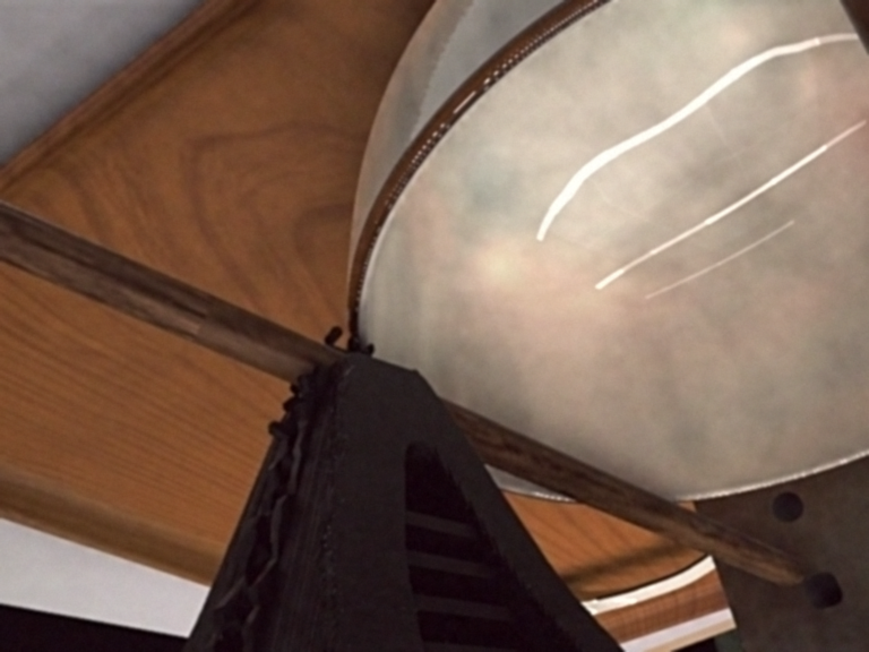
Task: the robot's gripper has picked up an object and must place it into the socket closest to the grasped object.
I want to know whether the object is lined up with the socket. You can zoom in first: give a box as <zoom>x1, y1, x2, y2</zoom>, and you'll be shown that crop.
<zoom>699, 482, 869, 652</zoom>
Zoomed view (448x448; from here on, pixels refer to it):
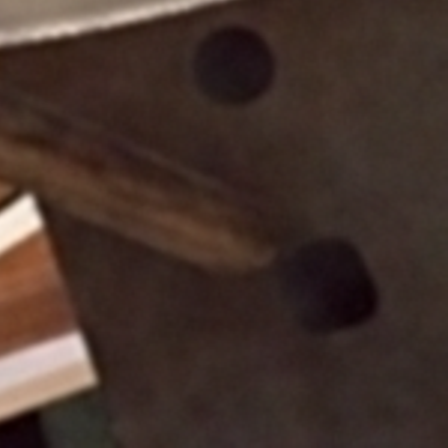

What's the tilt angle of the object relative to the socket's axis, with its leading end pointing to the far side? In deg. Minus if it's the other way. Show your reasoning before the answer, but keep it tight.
If it were straight, the object would be seen about 22° from end-on
It's seen about 25° from end-on
Its tail end leans 25 - 22 = 3° to the far side, so its leading end points to the near side
Final answer: -3

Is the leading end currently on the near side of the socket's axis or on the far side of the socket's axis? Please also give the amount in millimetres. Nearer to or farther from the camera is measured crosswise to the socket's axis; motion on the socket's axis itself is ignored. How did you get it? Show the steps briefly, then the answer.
Leading end at [242, 238], socket at [326, 285]
Gap along the axis ≈ 7.7 mm
Pushed straight in, it lands at [275, 256]
Its miss has a component of 58.9 px to the far side
Scale that way ≈ 12.14 px/mm
Offset = 58.9 / 12.14 = 4.9 mm
Final answer: 4.9 mm to the far side

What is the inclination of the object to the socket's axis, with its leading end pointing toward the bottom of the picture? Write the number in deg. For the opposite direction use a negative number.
-3

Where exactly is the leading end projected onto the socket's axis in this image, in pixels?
[294, 267]

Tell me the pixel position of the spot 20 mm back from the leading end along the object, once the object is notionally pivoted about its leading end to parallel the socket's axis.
[149, 186]
